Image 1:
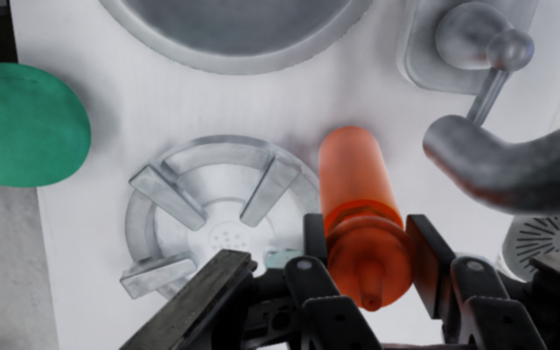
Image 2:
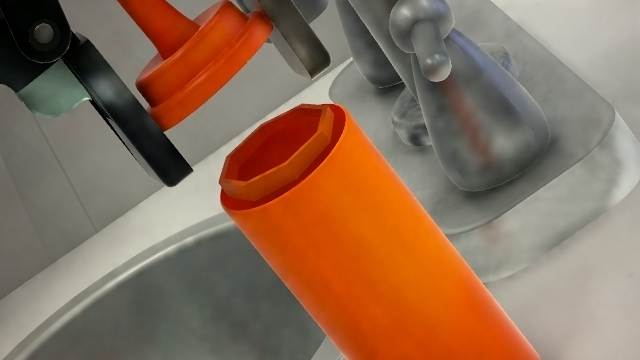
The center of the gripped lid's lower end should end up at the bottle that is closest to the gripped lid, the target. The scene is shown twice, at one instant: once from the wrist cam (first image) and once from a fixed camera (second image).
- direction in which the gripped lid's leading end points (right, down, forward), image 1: [0.10, -0.23, 0.97]
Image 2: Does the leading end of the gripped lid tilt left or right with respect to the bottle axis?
right
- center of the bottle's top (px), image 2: (272, 144)
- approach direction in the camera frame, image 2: [0.53, 0.76, 0.38]
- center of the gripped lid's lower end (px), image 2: (216, 80)
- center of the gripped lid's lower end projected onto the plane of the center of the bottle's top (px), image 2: (262, 145)
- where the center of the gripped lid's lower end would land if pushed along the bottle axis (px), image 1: (359, 232)
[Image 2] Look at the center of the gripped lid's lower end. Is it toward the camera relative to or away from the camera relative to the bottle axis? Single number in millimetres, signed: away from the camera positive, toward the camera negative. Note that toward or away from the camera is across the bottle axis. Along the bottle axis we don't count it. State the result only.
3.3
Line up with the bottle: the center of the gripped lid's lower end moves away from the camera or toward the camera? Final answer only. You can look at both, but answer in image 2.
toward
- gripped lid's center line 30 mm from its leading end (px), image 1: (377, 300)
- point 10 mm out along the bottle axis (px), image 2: (248, 109)
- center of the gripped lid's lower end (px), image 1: (367, 259)
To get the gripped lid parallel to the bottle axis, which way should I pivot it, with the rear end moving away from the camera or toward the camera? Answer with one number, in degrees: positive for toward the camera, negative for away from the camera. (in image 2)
11
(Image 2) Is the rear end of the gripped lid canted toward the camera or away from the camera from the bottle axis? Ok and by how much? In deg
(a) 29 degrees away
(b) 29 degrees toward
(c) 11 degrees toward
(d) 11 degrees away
d
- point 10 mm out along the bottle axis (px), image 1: (366, 253)
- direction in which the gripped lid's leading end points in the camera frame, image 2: [0.65, 0.74, 0.19]
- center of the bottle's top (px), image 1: (362, 239)
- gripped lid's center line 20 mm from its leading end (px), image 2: (156, 12)
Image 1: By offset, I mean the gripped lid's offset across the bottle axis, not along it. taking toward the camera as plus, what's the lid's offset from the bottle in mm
+3.8 mm
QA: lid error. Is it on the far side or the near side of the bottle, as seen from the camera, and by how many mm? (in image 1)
Near side, 3.8 mm
